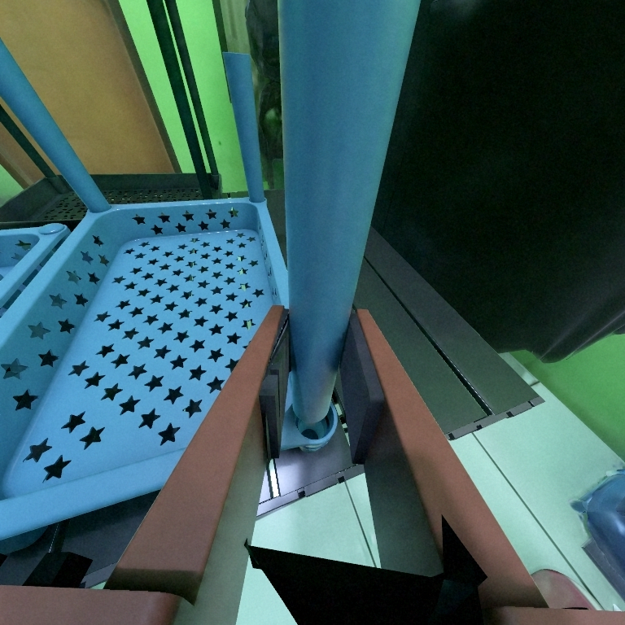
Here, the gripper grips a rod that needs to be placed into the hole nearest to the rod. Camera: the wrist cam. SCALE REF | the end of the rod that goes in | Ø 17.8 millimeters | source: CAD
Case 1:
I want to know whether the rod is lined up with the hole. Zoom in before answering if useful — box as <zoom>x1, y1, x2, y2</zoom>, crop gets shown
<zoom>210, 260, 380, 430</zoom>
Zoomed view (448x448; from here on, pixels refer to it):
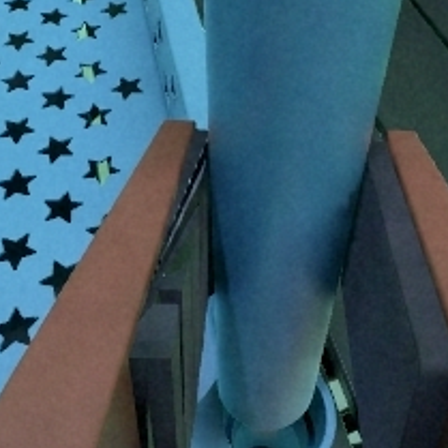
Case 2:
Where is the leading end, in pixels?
(265, 384)
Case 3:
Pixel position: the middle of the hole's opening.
(274, 414)
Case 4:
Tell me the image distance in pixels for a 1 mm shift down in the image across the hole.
5.8
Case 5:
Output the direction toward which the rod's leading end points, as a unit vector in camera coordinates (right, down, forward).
[-0.05, 0.80, 0.60]
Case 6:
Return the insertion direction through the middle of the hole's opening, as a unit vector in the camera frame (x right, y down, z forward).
[-0.05, 0.64, 0.77]
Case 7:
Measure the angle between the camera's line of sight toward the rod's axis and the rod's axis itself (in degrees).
29
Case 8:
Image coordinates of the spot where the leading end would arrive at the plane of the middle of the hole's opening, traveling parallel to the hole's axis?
(264, 394)
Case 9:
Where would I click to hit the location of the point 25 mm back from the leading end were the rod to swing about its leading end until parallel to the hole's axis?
(273, 335)
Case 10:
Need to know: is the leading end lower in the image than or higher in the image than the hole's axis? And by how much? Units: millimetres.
4 mm higher
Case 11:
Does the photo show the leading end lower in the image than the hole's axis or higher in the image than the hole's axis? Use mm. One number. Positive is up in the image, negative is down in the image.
4
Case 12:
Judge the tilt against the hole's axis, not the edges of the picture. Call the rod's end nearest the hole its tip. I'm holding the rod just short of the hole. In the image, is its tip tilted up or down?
Down
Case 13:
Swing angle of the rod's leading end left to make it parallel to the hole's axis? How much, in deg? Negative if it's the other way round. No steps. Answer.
0
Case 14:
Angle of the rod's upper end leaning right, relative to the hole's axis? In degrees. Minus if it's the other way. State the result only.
0
